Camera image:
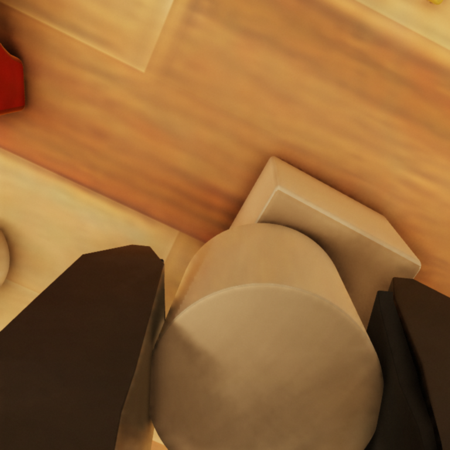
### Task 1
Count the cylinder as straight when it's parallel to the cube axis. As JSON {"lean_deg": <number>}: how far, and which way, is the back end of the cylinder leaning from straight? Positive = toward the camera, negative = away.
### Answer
{"lean_deg": 5}
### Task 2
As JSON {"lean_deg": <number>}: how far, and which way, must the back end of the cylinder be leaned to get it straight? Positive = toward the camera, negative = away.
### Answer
{"lean_deg": -5}
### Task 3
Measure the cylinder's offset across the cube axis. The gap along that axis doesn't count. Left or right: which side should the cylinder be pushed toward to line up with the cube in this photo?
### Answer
right
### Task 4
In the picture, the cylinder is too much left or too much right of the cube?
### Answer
Too much left
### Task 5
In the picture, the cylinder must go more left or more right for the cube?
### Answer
More right
